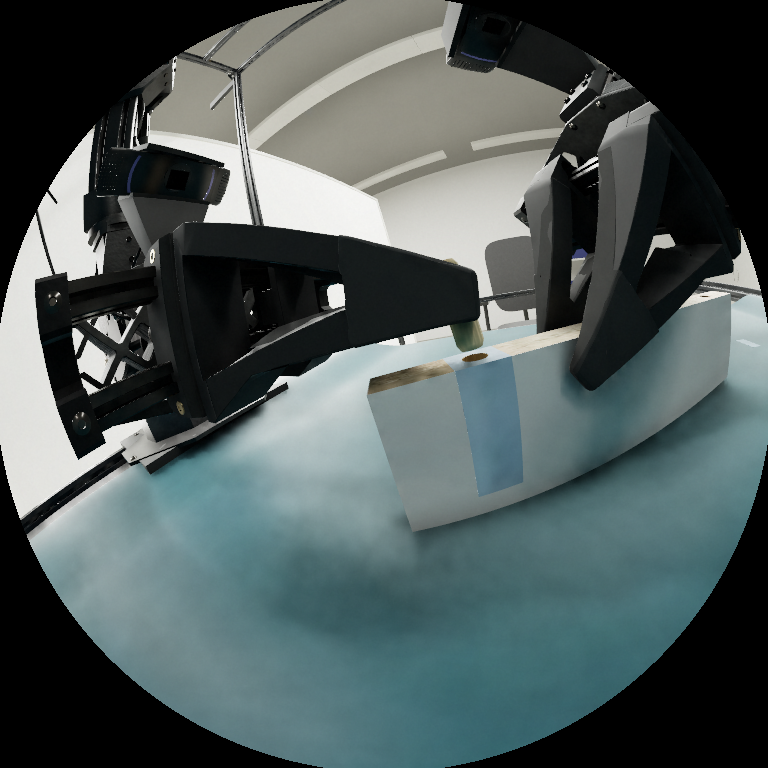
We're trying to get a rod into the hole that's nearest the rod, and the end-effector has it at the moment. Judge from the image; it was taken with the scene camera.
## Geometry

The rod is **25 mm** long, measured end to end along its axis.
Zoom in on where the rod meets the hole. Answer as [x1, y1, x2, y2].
[420, 300, 520, 400]
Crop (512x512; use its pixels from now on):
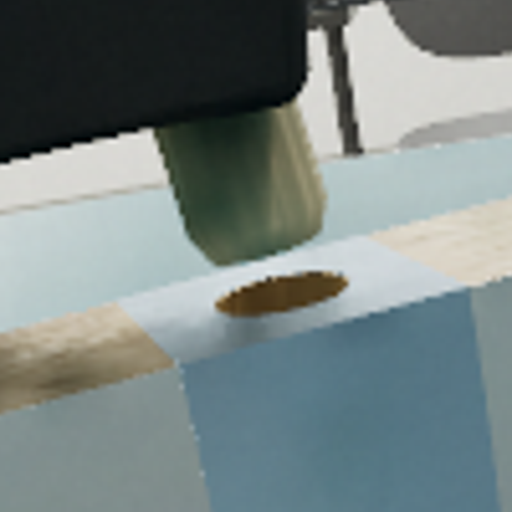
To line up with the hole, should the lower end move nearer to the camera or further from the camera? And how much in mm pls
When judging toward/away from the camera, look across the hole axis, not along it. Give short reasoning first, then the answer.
Lower end at [265, 245], hole at [281, 293]
Gap along the axis ≈ 3.8 mm
Pushed straight in, it lands at [278, 312]
Its miss has a component of 18.1 px nearer to the camera
Scale that way ≈ 4.74 px/mm
Offset = 18.1 / 4.74 = 3.8 mm
Answer: 3.8 mm further
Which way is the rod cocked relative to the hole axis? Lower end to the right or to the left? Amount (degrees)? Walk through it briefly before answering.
Lower end at [265, 245]
10 mm back along its center line: [208, 68]
If it were straight, that would be at [228, 63]
The difference has a component of 20.9 px to the left
At about 18.7 px/mm, that's 20.9 / 18.7 = 1.1 mm
Its back end leans asin(1.1 / 10) = 6° that way, so its lower end points to the right
Answer: 6° right
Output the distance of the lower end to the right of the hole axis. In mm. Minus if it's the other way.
-0.4
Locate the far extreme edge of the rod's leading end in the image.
[263, 230]
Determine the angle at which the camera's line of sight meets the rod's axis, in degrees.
78
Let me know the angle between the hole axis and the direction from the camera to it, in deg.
75
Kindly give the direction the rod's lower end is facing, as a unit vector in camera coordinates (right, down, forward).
[0.36, 0.91, 0.22]
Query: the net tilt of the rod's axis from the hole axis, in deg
6
